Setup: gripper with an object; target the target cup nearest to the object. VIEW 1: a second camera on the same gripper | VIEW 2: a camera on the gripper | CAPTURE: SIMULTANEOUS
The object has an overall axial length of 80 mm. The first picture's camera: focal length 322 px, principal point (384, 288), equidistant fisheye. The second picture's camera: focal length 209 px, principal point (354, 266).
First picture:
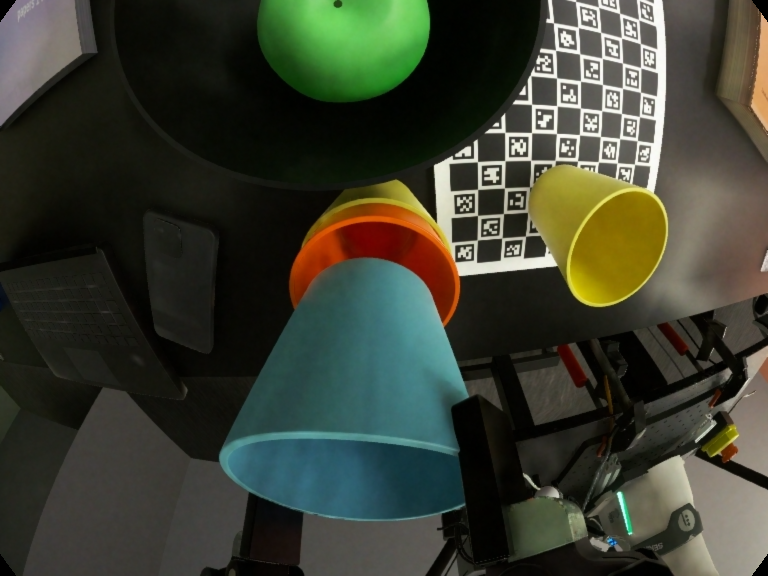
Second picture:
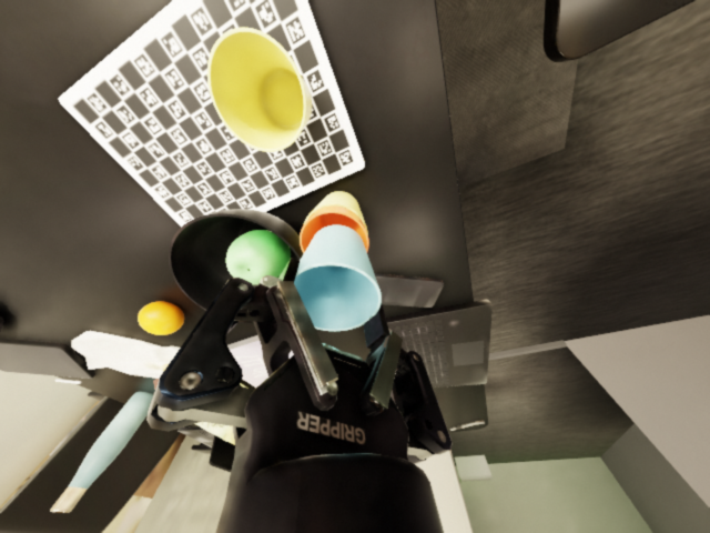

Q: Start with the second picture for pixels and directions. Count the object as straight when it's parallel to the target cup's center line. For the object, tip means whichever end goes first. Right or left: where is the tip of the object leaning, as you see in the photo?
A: left
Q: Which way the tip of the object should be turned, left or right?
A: It should be turned to the right.
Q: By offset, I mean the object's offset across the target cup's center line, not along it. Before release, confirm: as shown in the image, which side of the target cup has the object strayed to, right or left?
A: Right
